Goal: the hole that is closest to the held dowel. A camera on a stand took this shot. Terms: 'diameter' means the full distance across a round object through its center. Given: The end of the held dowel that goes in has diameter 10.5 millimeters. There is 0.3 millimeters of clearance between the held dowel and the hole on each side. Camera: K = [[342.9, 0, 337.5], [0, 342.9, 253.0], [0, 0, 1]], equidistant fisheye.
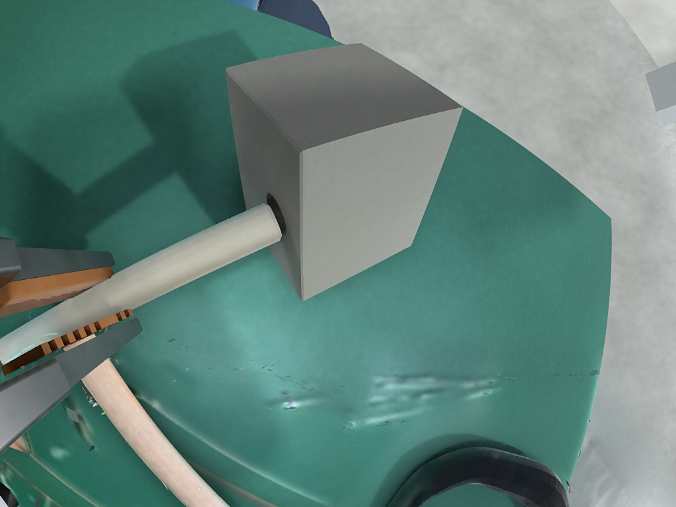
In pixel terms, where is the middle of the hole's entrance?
(276, 214)
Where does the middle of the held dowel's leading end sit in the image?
(275, 220)
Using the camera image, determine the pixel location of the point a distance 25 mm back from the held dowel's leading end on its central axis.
(188, 259)
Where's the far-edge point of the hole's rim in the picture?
(271, 216)
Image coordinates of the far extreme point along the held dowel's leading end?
(273, 220)
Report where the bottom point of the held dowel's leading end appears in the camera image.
(283, 239)
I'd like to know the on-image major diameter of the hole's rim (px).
42
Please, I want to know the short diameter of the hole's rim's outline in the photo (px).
11
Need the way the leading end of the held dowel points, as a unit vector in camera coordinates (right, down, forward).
[0.89, -0.41, 0.21]
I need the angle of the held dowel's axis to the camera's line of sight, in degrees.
85
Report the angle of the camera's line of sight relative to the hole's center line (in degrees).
75
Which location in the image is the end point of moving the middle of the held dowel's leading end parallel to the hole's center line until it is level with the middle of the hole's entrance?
(280, 218)
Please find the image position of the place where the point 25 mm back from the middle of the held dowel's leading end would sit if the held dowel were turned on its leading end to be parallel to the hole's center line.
(185, 259)
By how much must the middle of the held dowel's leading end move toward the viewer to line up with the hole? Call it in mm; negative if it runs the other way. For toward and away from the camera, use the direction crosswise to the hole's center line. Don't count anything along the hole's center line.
-3
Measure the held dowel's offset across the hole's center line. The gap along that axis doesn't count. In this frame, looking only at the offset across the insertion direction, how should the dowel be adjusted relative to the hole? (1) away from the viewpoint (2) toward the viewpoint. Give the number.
1
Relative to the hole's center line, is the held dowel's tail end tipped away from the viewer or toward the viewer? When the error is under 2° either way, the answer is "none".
Away
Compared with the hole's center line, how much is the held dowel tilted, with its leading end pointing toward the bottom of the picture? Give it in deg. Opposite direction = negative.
-1
